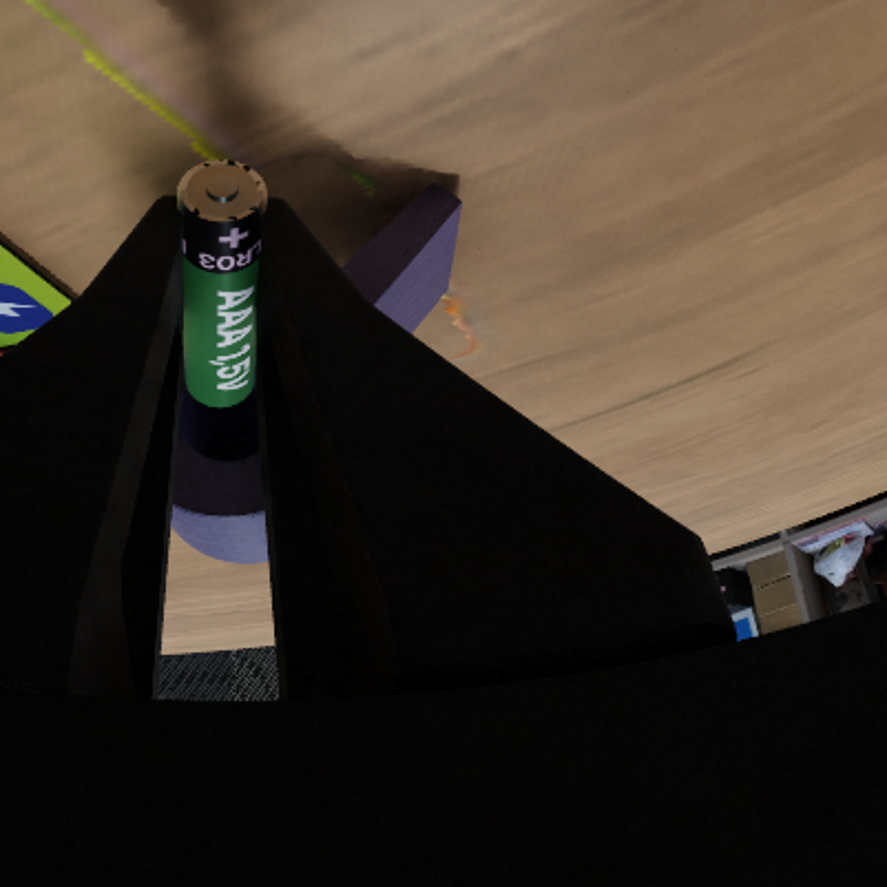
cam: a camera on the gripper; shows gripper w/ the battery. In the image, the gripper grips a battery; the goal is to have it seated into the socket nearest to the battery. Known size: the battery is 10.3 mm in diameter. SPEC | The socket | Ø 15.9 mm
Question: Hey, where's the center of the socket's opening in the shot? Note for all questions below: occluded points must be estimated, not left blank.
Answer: (228, 413)
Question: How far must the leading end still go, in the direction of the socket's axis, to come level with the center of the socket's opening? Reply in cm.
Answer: 0.77 cm
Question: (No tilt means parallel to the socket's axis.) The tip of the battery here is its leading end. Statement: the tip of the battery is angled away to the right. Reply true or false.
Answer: false
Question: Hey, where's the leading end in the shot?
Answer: (219, 379)
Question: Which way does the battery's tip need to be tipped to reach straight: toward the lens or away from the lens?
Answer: Away from the lens, by 5°.
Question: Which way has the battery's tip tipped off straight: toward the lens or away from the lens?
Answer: Toward the lens, by 5°.
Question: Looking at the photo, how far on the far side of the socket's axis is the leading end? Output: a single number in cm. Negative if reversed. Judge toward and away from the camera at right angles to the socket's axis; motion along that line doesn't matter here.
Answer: 0.26
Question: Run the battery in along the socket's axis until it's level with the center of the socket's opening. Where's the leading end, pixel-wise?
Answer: (225, 398)
